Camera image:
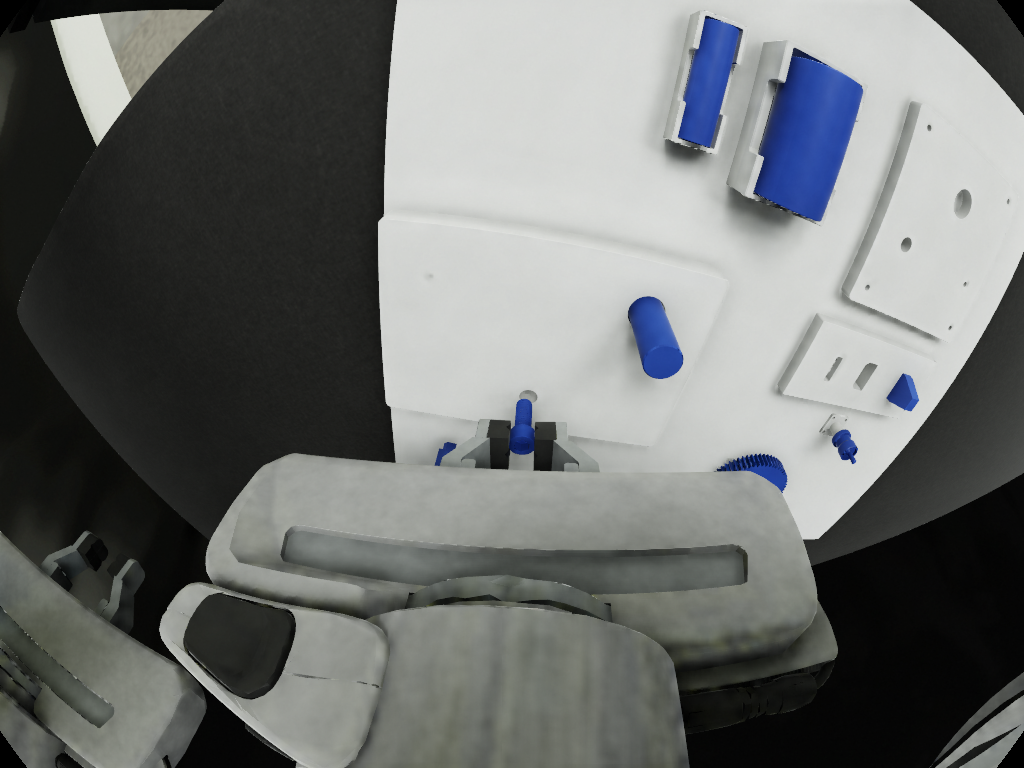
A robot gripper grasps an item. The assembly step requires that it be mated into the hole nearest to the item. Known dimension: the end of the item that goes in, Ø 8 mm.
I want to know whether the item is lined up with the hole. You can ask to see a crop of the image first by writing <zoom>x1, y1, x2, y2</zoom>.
<zoom>480, 360, 580, 460</zoom>
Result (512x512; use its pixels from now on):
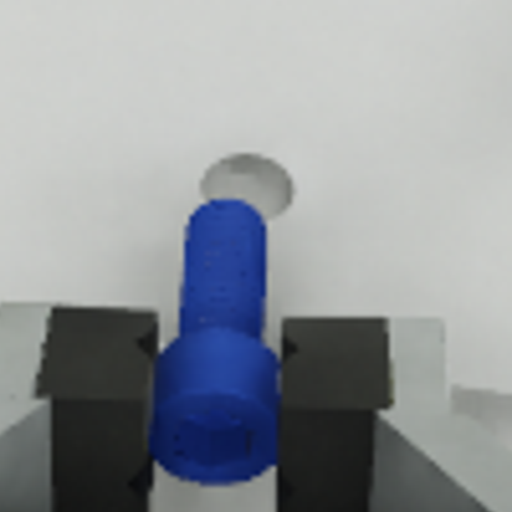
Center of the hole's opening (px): (247, 190)
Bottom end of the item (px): (227, 229)
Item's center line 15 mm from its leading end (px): (220, 336)
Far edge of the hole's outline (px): (244, 225)
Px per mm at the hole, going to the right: 10.2
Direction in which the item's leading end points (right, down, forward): [0.06, -0.63, 0.78]
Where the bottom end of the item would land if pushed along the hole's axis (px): (228, 210)

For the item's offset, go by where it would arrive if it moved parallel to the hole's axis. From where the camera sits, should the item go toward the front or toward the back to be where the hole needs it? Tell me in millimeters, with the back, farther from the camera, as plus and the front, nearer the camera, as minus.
-2.8 mm

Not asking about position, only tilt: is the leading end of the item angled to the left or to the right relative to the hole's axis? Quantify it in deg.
1.2 degrees left
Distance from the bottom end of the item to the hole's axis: 3.3 mm
